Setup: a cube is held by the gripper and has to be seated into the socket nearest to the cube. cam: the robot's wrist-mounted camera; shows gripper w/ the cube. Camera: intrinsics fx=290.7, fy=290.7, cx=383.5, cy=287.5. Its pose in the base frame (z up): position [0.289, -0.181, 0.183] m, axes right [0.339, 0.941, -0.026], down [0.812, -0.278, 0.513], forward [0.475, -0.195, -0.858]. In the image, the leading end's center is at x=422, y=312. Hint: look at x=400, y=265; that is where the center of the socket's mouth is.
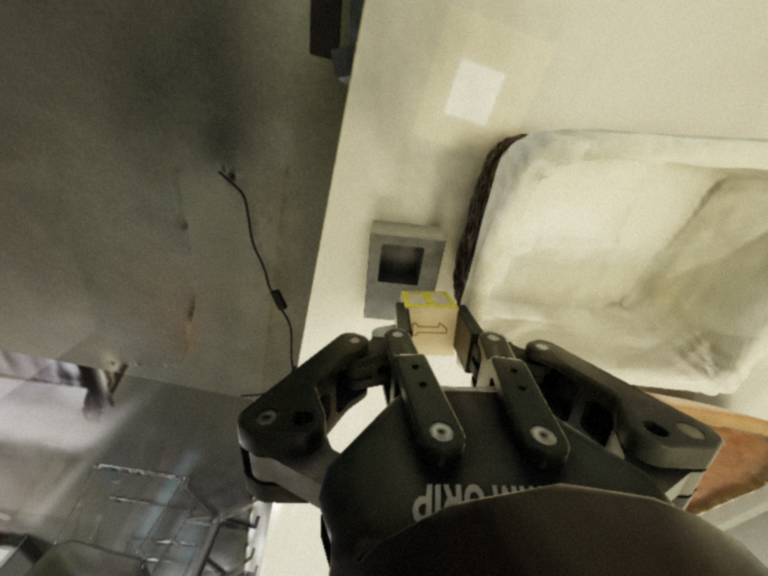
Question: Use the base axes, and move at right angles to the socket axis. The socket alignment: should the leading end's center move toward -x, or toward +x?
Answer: -x

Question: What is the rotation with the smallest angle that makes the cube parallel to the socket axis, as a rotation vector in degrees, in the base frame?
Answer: [6, 13, 0]

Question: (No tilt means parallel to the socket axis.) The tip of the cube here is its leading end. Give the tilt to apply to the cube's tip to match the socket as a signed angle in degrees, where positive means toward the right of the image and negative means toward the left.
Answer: +3°

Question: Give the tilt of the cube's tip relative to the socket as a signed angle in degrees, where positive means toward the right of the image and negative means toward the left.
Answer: -3°

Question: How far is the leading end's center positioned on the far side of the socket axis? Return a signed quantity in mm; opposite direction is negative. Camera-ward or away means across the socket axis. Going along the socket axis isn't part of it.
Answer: 18.1

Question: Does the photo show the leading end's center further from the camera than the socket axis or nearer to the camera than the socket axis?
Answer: Further

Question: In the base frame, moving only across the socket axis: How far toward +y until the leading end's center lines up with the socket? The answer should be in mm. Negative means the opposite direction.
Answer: -8.2

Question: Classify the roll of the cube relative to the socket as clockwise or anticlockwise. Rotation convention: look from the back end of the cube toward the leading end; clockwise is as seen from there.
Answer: Anticlockwise

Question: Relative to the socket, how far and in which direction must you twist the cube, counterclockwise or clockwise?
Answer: Twist it 5° clockwise.

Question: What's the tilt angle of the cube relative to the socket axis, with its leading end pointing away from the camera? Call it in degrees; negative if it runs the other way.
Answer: 14

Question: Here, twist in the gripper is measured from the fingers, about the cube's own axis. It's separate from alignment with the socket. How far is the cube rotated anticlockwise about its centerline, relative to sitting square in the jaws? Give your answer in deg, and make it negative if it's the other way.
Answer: 1
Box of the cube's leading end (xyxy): [399, 290, 447, 333]
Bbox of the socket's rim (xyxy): [377, 243, 424, 285]
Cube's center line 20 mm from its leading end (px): x=427, y=325
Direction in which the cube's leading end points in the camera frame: [0.00, -0.29, 0.96]
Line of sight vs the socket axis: 26°
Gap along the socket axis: 37.2 mm
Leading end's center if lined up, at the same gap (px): x=401, y=291
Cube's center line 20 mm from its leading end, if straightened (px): x=425, y=332
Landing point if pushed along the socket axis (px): x=418, y=284
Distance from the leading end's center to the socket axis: 21.8 mm
